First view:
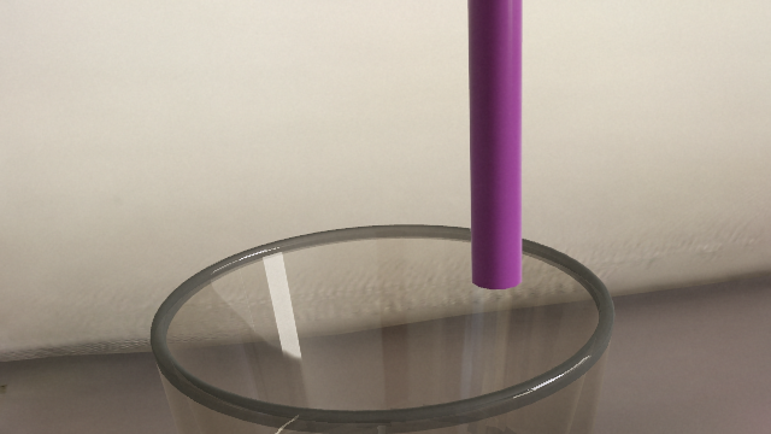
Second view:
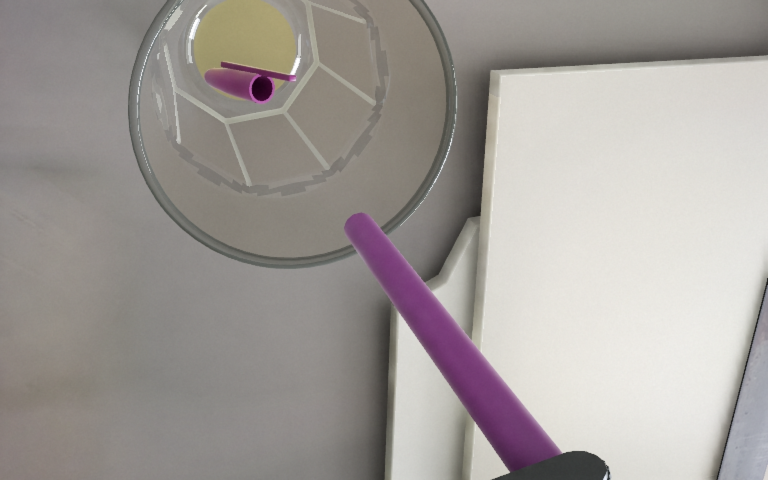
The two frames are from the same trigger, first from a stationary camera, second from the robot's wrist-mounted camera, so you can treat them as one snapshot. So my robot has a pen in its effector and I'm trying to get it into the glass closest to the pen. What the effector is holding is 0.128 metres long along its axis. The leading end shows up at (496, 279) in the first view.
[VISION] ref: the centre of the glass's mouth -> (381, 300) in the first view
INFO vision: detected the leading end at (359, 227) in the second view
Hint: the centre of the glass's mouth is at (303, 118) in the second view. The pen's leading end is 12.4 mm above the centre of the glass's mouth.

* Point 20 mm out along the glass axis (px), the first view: (375, 201)
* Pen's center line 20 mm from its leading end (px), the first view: (495, 165)
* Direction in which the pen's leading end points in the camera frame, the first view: [0.04, 0.94, 0.33]
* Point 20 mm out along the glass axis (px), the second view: (320, 138)
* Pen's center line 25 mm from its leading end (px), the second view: (388, 265)
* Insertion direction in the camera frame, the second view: [-0.30, -0.38, 0.88]
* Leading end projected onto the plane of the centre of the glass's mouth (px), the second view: (347, 211)
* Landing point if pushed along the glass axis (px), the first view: (497, 346)
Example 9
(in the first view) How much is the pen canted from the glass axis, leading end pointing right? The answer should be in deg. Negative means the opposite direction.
-0.5
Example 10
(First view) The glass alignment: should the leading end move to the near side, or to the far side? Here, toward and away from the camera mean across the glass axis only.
Far side
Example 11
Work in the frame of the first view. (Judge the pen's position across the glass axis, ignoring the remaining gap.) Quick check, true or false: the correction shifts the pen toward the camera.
False
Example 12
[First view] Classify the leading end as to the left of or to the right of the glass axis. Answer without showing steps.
Right
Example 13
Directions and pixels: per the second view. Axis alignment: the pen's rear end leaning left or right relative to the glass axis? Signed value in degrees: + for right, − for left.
0.4
